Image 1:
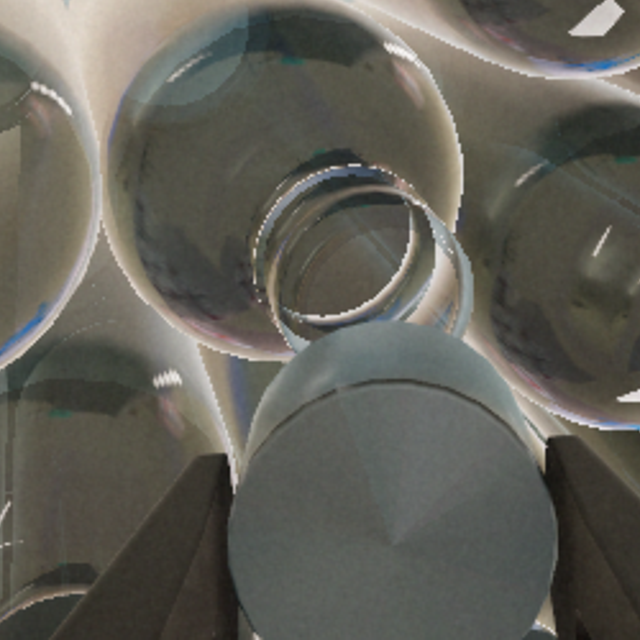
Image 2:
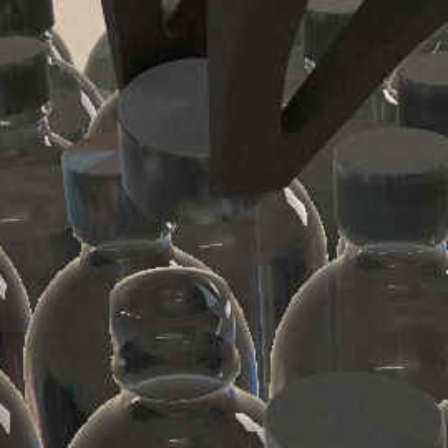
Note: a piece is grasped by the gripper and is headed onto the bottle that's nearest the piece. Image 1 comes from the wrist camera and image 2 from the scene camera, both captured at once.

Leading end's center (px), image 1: (388, 460)
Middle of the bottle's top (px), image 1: (384, 305)
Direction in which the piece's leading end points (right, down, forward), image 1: [-0.02, -0.04, 1.00]
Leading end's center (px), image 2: (196, 173)
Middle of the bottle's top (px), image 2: (169, 294)
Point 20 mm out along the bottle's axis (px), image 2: (161, 206)
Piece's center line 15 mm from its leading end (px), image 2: (194, 111)
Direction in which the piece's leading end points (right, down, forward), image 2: [0.15, 0.73, 0.66]
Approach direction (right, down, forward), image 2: [0.14, 0.90, 0.41]
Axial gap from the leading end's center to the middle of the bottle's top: 2.9 cm
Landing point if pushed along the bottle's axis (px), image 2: (205, 307)
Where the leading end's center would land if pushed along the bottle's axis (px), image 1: (316, 338)
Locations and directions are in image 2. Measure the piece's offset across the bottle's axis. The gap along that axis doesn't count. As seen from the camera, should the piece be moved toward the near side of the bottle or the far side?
far
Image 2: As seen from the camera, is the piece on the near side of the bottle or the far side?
near
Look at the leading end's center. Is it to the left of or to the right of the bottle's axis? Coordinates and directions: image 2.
Right
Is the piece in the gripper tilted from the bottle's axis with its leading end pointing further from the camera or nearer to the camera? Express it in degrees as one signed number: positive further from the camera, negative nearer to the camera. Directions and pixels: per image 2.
18
